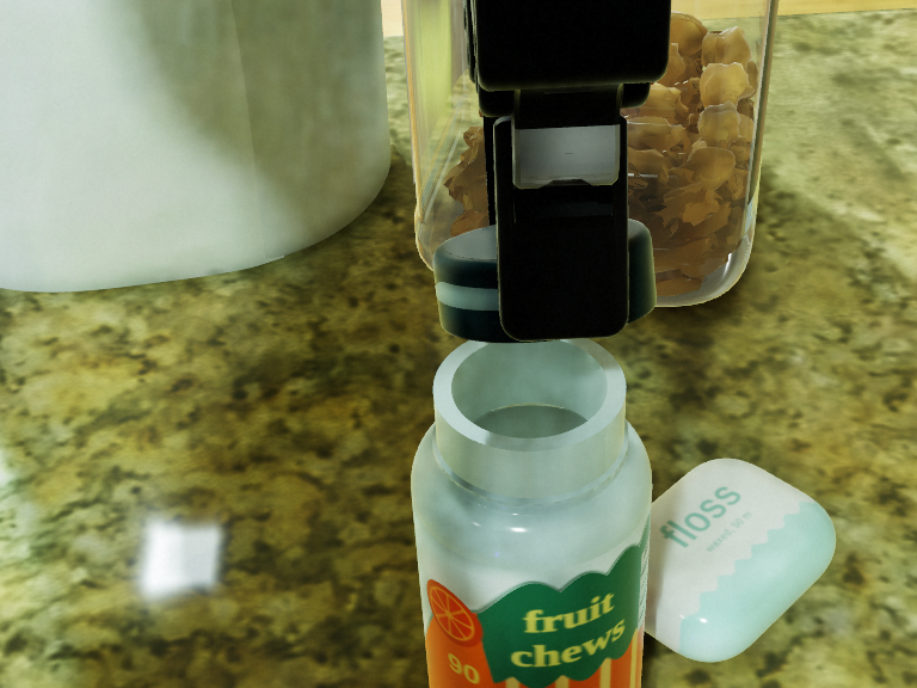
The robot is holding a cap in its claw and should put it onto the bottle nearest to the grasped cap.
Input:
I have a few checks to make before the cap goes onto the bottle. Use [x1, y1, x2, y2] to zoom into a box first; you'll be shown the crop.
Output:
[310, 140, 710, 540]
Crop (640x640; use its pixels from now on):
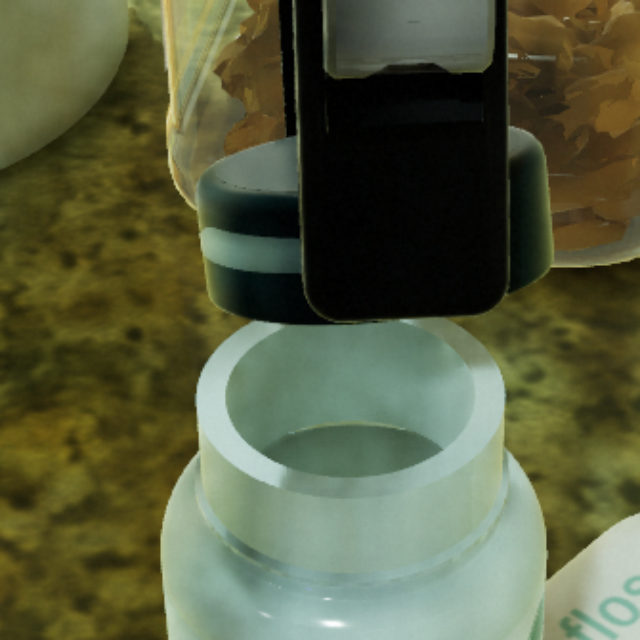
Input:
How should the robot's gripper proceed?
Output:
Tilt the cap's back end 6° right and 23° towards the camera, pivoting on its lower end. Move the cap 3.7 mm left and 2.9 mm away from the camera. Then push it straight on.
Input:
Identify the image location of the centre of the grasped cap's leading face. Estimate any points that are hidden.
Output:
(380, 275)
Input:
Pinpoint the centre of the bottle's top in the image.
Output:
(349, 391)
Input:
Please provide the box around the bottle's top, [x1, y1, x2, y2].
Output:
[197, 295, 504, 498]
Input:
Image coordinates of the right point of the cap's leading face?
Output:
(554, 257)
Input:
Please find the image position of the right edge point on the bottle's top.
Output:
(506, 390)
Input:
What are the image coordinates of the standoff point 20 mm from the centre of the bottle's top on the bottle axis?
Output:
(348, 263)
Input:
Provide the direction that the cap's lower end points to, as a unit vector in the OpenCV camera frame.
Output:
[0.12, 0.95, 0.27]
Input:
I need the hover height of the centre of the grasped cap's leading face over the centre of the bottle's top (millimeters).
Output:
20.5 mm
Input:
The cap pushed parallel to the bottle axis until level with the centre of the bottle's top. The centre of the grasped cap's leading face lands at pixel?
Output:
(380, 407)
